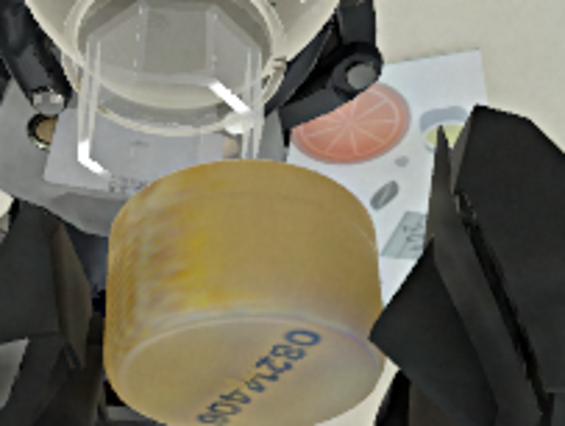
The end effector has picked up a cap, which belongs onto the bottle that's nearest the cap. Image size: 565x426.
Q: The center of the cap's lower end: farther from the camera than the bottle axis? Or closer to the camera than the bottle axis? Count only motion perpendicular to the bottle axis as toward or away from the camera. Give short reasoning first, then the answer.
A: Leading end at [242, 243], bottle at [168, 142]
Gap along the axis ≈ 16.9 mm
Pushed straight on, it lands at [240, 131]
Its miss has a component of 11.2 px closer to the camera
Scale that way ≈ 5.64 px/mm
Offset = 11.2 / 5.64 = 2.0 mm
Answer: closer
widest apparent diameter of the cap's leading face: 265 px
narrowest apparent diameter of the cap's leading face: 157 px
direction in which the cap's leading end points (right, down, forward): [0.00, -0.79, 0.61]
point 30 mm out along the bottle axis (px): [159, 355]
